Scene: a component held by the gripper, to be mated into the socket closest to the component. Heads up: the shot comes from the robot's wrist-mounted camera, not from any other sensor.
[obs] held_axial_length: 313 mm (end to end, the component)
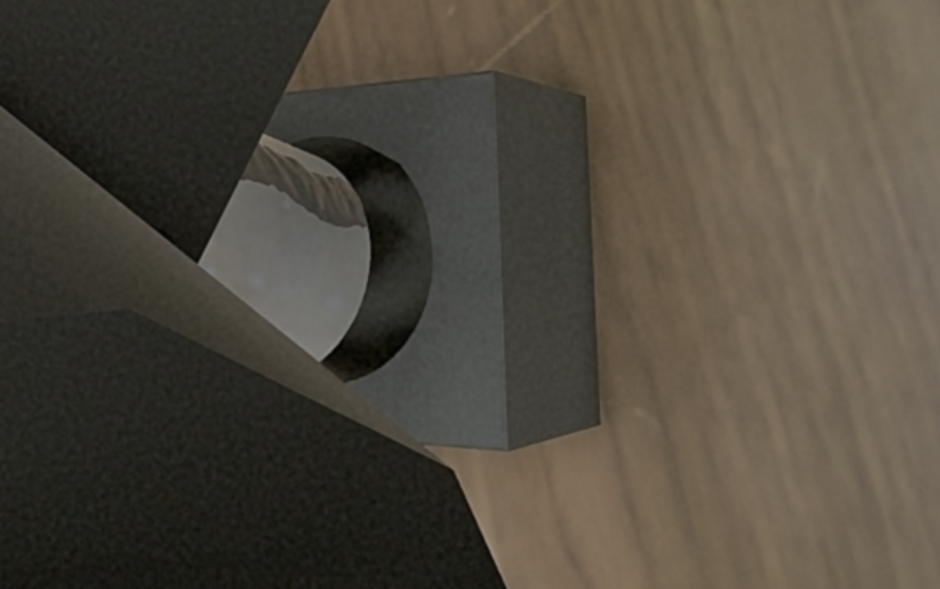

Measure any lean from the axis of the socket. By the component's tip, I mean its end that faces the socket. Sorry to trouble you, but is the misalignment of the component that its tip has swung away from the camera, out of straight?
No
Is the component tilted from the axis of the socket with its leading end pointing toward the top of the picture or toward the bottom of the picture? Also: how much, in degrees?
Down, 10°
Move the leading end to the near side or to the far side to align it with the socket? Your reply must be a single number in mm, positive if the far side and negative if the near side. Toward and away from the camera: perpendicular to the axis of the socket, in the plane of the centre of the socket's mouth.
-8.1
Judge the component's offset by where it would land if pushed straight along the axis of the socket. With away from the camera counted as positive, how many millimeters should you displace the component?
-8.1 mm
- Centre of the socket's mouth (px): [320, 259]
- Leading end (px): [272, 267]
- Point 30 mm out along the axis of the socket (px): [230, 258]
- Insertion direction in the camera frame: [0.58, 0.10, 0.81]
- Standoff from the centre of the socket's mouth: 4.7 mm
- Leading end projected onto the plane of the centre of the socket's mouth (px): [285, 267]
